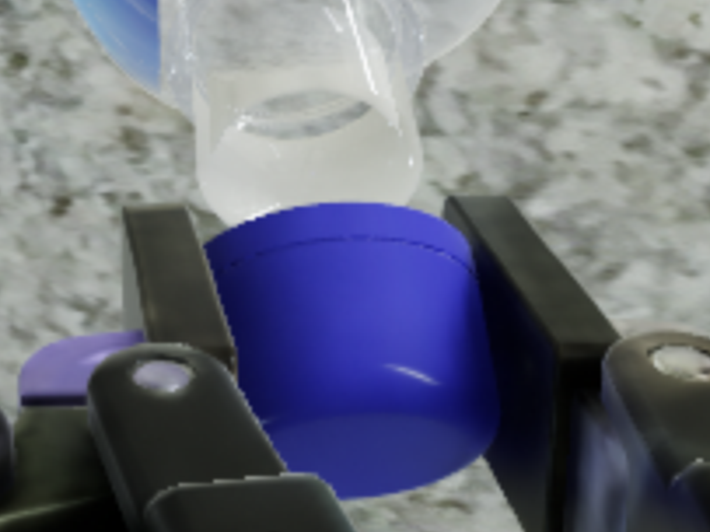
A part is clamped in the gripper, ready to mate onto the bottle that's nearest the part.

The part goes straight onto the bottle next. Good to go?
Not yet. Tilt the part's back end 18.4 degrees toward the viewer, pivoting on its leading end. Then slide it straight on.
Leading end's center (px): (324, 272)
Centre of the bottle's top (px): (308, 167)
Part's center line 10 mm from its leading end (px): (338, 362)
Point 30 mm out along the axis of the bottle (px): (338, 370)
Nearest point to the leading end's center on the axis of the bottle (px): (323, 270)
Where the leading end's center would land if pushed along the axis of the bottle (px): (309, 168)
